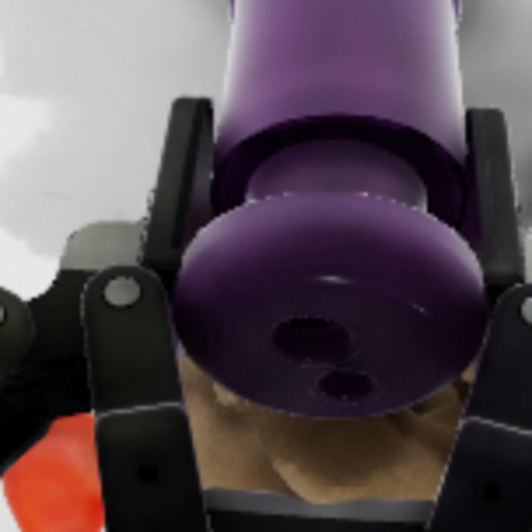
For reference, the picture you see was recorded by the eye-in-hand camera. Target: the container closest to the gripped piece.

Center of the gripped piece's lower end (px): [336, 202]
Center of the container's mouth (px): [339, 204]
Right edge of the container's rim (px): [460, 206]
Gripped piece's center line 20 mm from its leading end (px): [330, 303]
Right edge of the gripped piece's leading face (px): [426, 205]
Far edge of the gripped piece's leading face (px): [334, 258]
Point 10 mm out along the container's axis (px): [338, 253]
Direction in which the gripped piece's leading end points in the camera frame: [0.12, -0.63, 0.77]
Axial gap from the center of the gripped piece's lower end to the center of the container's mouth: 1.1 mm
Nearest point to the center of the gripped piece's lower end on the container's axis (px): [339, 210]
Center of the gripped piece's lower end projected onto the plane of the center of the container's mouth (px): [336, 197]

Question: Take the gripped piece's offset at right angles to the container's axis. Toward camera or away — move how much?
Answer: 1.9 mm away from the camera.

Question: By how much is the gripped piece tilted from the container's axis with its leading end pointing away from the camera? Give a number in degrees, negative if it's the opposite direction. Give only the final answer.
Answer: +2
